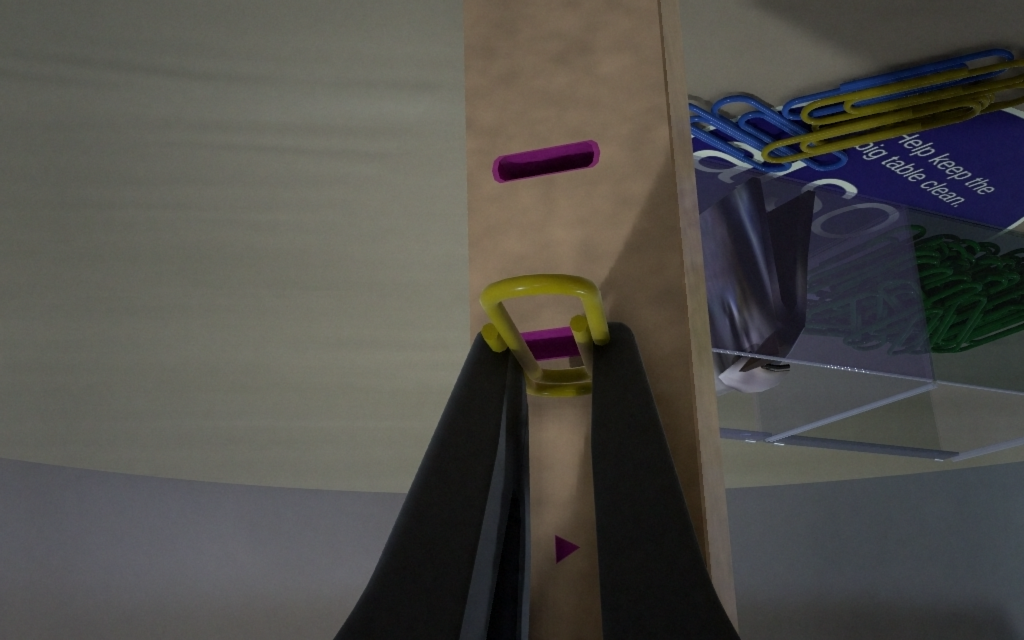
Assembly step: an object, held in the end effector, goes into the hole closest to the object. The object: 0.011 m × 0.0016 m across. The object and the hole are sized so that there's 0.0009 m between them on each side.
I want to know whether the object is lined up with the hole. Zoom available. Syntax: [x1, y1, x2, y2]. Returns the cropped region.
[380, 190, 700, 510]
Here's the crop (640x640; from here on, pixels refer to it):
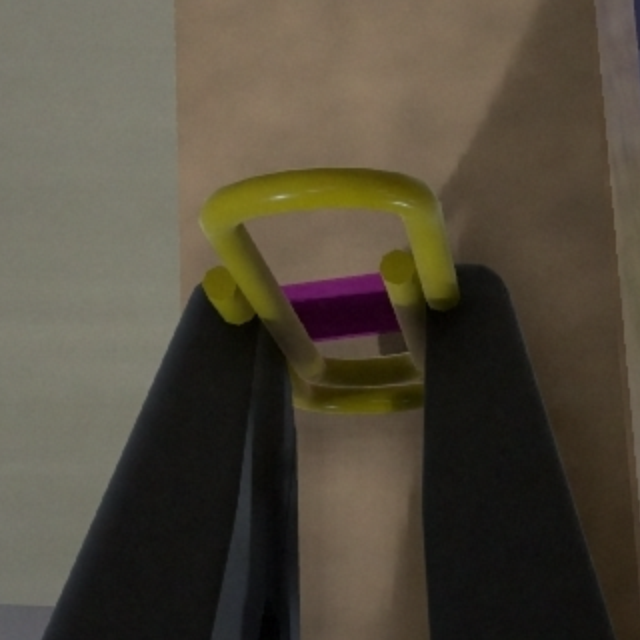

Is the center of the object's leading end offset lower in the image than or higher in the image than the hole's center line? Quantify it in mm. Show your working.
Leading end at [386, 401], hole at [347, 307]
Gap along the axis ≈ 1.9 mm
Pushed straight in, it lands at [395, 409]
Its miss has a component of 105.7 px down in the image
Scale that way ≈ 16.13 px/mm
Offset = 105.7 / 16.13 = 6.6 mm
Final answer: lower, 6.6 mm

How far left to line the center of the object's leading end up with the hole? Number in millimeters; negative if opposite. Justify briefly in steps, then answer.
Leading end at [386, 401], hole at [347, 307]
Gap along the axis ≈ 1.9 mm
Pushed straight in, it lands at [395, 409]
Its miss has a component of 45.8 px right
Scale that way ≈ 16.26 px/mm
Offset = 45.8 / 16.26 = 2.8 mm
Final answer: 2.8

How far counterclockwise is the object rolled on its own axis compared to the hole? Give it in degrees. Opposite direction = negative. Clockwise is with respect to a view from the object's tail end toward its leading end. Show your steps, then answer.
Across its leading end, its midline runs from [324, 405] to [449, 396]
Matched to the hole, that would run from [324, 406] to [449, 396]
So it's rolled about 0°
Final answer: 0

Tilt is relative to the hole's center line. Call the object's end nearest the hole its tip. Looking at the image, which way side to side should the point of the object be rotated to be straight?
Right

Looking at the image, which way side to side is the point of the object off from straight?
Left

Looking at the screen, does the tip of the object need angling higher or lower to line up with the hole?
Lower

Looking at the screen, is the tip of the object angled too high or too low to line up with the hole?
Too high

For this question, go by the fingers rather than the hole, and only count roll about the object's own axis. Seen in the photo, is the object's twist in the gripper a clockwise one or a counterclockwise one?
It's a counterclockwise twist.

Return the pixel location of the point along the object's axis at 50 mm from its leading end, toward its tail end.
[286, 189]

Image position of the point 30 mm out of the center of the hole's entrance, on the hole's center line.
[179, 130]

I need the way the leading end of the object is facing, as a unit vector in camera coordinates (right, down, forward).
[0.13, 0.22, 0.97]
